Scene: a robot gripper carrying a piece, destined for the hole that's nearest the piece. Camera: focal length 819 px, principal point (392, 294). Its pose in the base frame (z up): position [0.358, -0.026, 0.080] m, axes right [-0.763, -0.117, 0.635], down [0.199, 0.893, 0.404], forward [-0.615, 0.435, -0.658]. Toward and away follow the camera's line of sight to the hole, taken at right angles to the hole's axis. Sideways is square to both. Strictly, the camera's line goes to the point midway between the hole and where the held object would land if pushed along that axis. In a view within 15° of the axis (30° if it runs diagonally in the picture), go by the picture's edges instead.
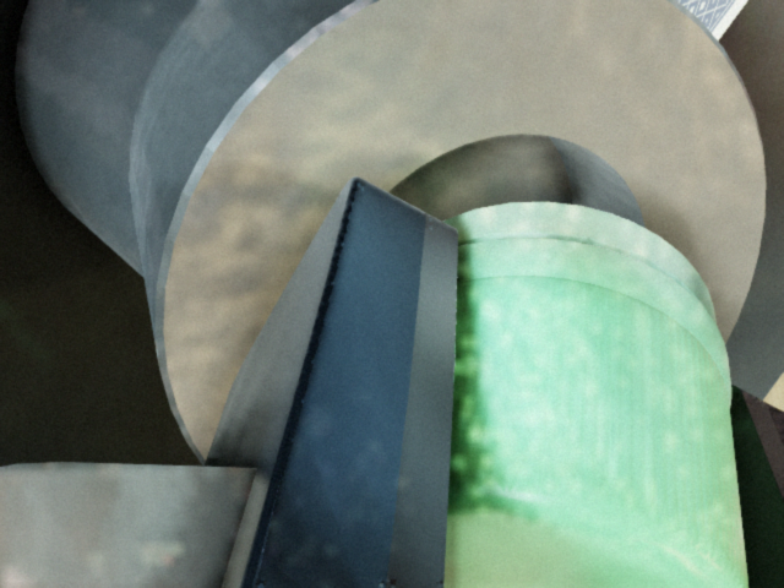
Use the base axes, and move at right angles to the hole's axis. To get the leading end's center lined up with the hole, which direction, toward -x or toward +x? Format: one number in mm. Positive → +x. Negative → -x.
-1.1
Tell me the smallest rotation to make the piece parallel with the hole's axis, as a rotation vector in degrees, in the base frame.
[20, -27, -8]
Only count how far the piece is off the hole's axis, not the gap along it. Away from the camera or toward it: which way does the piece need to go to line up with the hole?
away
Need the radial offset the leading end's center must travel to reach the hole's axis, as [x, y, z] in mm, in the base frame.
[-1.1, 2.9, 0.4]
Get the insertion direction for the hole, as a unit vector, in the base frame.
[-0.35, 0.00, -0.94]
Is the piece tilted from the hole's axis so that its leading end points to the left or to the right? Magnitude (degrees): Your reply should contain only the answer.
right, 33.9°
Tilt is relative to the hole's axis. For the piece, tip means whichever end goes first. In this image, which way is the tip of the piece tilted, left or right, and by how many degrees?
Right, 33.9 degrees
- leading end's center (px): (539, 328)
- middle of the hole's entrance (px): (495, 306)
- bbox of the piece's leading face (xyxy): [379, 198, 715, 427]
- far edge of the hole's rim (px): (581, 395)
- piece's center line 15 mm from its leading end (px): (524, 500)
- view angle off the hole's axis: 38.9°
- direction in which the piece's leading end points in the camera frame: [0.19, -0.70, 0.69]
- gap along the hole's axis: 9.1 mm
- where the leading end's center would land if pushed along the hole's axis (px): (489, 276)
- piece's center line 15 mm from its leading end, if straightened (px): (657, 447)
